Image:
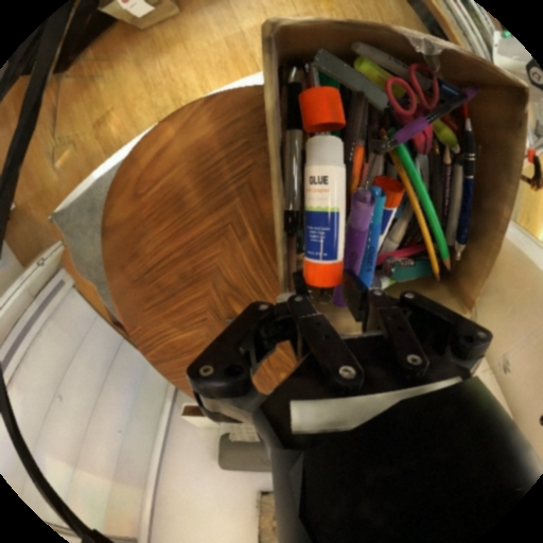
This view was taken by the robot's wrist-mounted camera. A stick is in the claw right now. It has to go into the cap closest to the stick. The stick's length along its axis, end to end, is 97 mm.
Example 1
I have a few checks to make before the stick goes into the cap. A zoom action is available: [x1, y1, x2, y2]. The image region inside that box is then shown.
[230, 80, 400, 250]
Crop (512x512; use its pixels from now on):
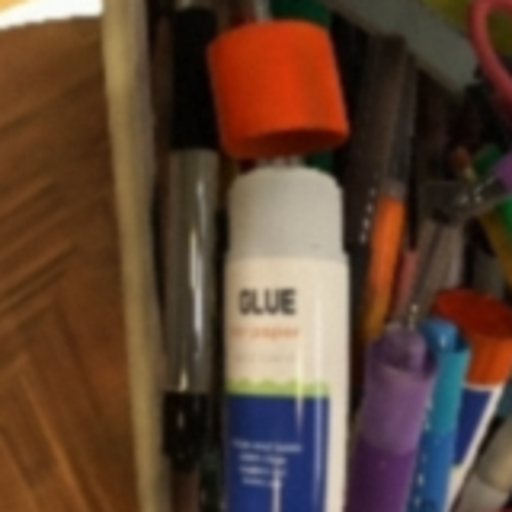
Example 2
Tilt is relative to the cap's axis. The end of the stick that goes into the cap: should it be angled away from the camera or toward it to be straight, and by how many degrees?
Toward the camera, 5°
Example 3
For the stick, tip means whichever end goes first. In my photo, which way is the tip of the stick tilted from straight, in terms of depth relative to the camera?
Away from the camera
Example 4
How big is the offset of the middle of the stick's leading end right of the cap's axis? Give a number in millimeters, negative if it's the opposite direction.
-1.9
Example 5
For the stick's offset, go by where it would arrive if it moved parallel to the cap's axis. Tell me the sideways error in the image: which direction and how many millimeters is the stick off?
Left, 1.9 mm
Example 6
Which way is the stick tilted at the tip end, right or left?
Right
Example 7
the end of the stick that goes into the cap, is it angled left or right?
right
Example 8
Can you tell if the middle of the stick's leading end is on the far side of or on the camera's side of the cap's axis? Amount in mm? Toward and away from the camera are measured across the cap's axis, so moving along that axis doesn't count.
Hard to tell from this view: somewhere between 2.0 mm to the camera's side and 11.0 mm to the far side. I'd look again from closer, or from another side.
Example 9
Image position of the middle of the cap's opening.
(286, 144)
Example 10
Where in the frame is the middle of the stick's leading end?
(283, 179)
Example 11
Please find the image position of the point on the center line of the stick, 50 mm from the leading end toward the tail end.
(290, 402)
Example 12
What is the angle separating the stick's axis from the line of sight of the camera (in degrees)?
74 deg
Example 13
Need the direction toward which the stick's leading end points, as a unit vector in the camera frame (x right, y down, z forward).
[-0.03, -0.96, -0.27]
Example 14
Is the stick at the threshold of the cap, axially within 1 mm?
no
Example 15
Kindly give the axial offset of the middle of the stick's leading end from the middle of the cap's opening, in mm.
7.9 mm
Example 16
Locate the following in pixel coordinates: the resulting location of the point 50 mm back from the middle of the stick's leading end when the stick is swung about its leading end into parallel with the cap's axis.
(315, 400)
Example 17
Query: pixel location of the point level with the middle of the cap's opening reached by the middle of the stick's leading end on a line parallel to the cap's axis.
(277, 145)
